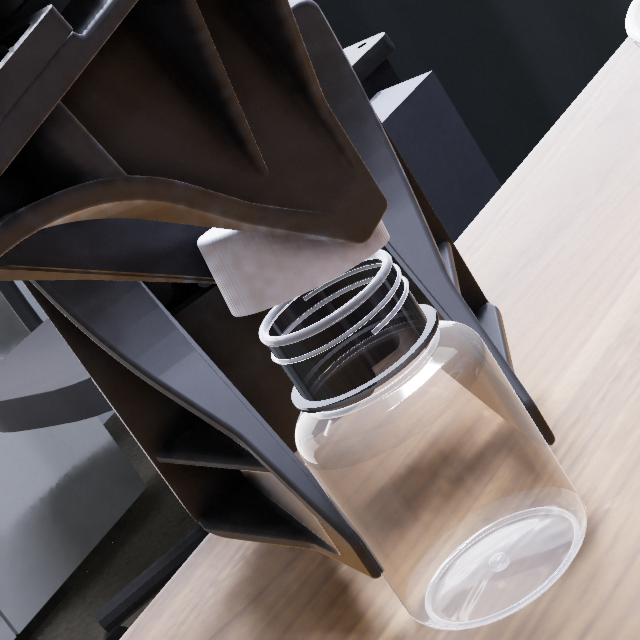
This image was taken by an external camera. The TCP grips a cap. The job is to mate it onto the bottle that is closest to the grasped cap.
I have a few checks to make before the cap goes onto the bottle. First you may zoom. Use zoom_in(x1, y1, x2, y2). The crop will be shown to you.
zoom_in(180, 130, 470, 420)
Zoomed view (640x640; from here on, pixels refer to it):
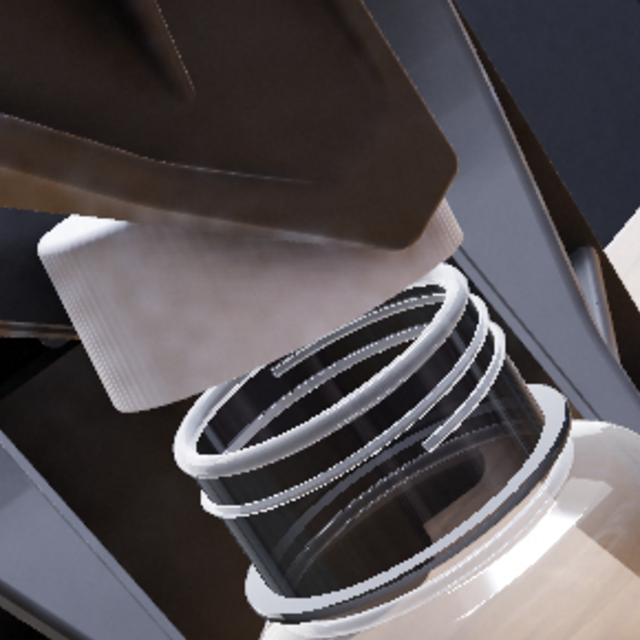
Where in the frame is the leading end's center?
[290, 326]
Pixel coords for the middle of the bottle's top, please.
[313, 359]
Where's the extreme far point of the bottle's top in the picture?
[288, 319]
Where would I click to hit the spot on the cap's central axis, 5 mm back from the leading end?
[266, 280]
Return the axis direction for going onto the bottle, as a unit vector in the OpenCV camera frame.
[0.52, 0.80, 0.30]
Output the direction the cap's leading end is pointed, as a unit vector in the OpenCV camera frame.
[0.44, 0.88, 0.17]
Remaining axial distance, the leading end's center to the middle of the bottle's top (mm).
3.8 mm
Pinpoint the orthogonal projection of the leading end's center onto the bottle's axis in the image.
[293, 327]
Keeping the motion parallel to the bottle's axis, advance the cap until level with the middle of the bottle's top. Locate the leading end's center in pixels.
[310, 358]
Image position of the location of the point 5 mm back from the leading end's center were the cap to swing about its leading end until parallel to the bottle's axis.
[262, 284]
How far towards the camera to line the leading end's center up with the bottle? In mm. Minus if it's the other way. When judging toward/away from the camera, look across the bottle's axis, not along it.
+0.7
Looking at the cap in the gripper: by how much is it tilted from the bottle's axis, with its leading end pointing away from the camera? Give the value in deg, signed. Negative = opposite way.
-8
